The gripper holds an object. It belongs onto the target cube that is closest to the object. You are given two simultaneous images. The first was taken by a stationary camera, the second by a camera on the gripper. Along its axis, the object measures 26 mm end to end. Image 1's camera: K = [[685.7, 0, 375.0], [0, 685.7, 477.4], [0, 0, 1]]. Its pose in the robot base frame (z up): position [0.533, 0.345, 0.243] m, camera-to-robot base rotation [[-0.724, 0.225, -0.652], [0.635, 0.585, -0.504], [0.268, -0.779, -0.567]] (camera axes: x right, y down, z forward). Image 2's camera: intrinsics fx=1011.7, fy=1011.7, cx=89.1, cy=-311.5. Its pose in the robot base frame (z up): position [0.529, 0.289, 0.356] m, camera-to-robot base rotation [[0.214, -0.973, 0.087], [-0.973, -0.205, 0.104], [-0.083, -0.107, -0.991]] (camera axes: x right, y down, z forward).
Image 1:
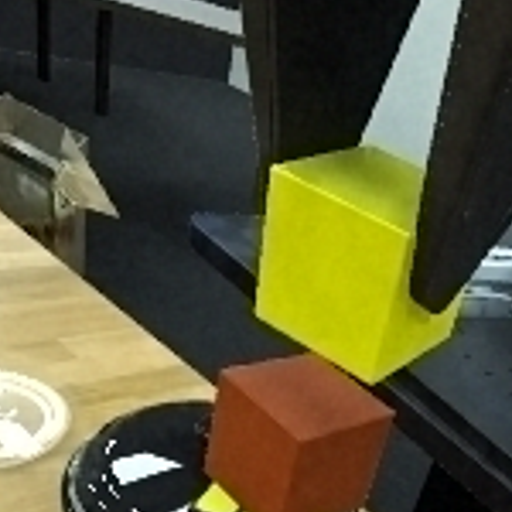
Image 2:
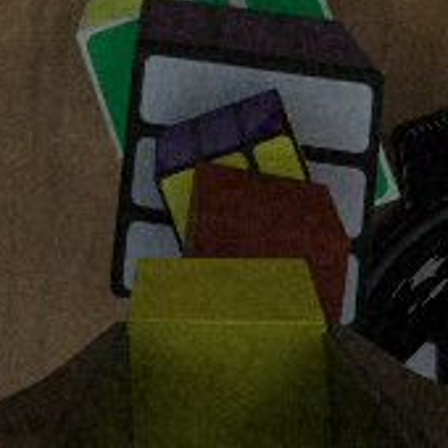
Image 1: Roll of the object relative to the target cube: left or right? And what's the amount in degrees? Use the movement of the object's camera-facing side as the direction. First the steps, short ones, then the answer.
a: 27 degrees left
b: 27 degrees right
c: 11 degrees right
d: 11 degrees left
Across its leading end, its midline runs from x=300, y=296 to x=413, y=360
Matched to the target cube, that would run from x=310, y=293 to x=404, y=365
So it's rolled about 11° right
Final answer: c
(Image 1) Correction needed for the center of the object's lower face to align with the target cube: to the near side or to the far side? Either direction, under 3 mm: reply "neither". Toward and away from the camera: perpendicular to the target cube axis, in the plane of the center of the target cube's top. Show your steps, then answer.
Image 1: leading end at x=355, y=327, target cube at x=309, y=390
Image 2: leading end at x=225, y=351, target cube at x=263, y=306
Let g be the gap along the axis, d the offset away from image 1's camera, and s the offset to the right in image 1
s ≈ 5.2 mm
In image 1 it looks 12.9 mm out along the axis: 0.87 g + 0.49 d - 0.01 s = 12.9
In image 2 it looks 5.0 mm out along the axis: 0.43 g + 0.83 d + 0.36 s = 5.0
Solving: g = 18.0 mm, d = -5.6 mm
Final answer: far side
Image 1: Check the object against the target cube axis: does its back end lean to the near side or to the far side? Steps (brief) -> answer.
If it were straight, the object would be seen about 67° from end-on
It's seen about 61° from end-on
Its back end leans 67 - 61 = 6° to the near side, so its leading end points to the far side
Final answer: near side
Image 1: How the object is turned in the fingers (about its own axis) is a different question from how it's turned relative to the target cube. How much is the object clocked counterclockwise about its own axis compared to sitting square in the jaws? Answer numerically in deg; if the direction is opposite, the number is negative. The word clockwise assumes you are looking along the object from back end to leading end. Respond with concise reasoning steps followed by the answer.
Across its leading end, its midline runs from x=300, y=296 to x=413, y=360
Square in the fingers, that would run from x=300, y=296 to x=414, y=360
So it's rolled about 1° clockwise
Final answer: -1
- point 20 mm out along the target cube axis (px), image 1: x=333, y=297
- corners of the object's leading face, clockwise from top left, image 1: x=252, y=316, x=342, y=278, x=450, y=337, x=371, y=387
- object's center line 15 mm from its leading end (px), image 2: x=228, y=397
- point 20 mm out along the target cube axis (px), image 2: x=275, y=373
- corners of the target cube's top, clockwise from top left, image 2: x=197, y=210, x=352, y=241, x=331, y=404, x=175, y=370
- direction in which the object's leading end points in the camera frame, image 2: [0.10, 0.22, 0.97]
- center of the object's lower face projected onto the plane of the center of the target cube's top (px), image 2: x=219, y=293
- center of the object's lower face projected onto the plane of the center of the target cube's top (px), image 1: x=332, y=411
